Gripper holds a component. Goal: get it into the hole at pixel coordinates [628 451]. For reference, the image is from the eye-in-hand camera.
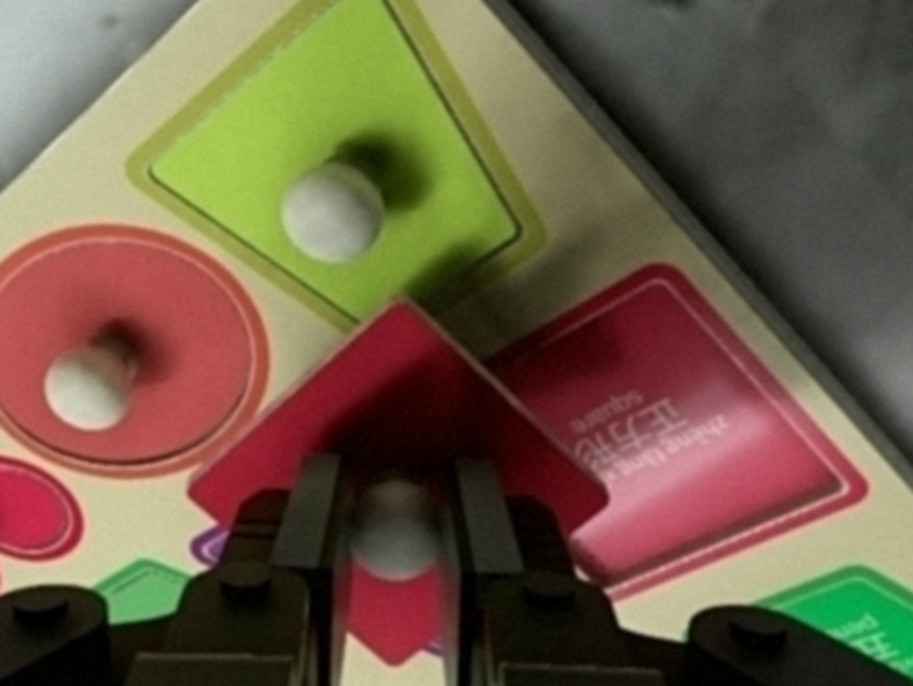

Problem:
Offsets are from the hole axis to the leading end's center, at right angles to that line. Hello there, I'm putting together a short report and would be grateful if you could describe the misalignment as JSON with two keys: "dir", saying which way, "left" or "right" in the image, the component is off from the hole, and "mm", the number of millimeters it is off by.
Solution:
{"dir": "left", "mm": 31.1}
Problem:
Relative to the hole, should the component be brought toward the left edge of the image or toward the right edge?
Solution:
It should be brought toward the right edge.
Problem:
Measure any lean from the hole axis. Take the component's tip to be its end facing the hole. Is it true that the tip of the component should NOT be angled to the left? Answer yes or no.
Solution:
yes
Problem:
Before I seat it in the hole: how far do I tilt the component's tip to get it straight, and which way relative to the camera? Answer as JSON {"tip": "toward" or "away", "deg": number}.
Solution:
{"tip": "toward", "deg": 13}
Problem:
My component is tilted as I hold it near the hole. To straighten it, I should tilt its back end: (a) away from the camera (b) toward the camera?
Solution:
a
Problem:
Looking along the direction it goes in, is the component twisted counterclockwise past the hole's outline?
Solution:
Yes.
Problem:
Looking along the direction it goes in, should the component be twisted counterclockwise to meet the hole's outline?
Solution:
No.
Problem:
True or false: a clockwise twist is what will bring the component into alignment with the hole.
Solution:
True
